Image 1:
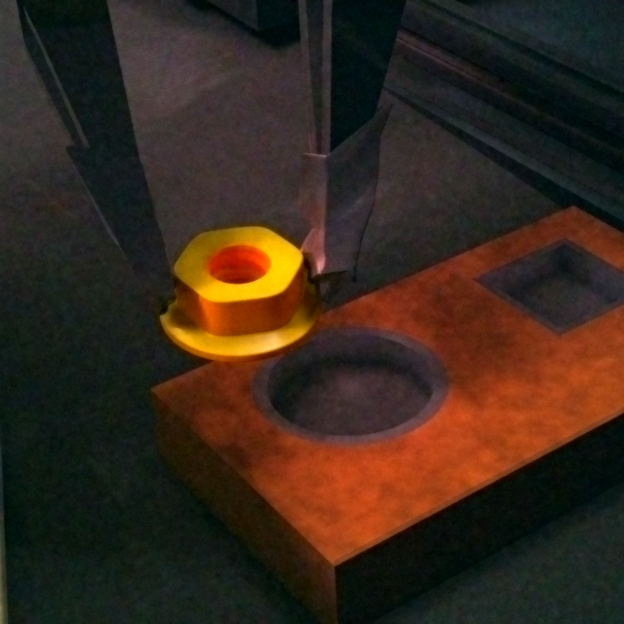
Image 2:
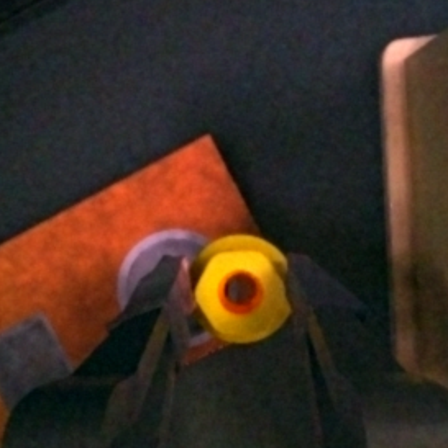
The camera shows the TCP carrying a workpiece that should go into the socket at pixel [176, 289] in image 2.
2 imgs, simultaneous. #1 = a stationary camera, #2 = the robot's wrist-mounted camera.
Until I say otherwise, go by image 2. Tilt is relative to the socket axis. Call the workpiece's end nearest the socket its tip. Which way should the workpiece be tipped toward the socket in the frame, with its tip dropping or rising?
rising

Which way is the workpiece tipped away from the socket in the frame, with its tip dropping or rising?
dropping

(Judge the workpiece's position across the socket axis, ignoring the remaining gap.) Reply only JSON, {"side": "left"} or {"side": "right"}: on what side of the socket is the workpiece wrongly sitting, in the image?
{"side": "right"}

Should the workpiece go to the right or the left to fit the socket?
It should go to the left.

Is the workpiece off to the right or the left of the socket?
It's off to the right.

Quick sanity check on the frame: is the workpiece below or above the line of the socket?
Above
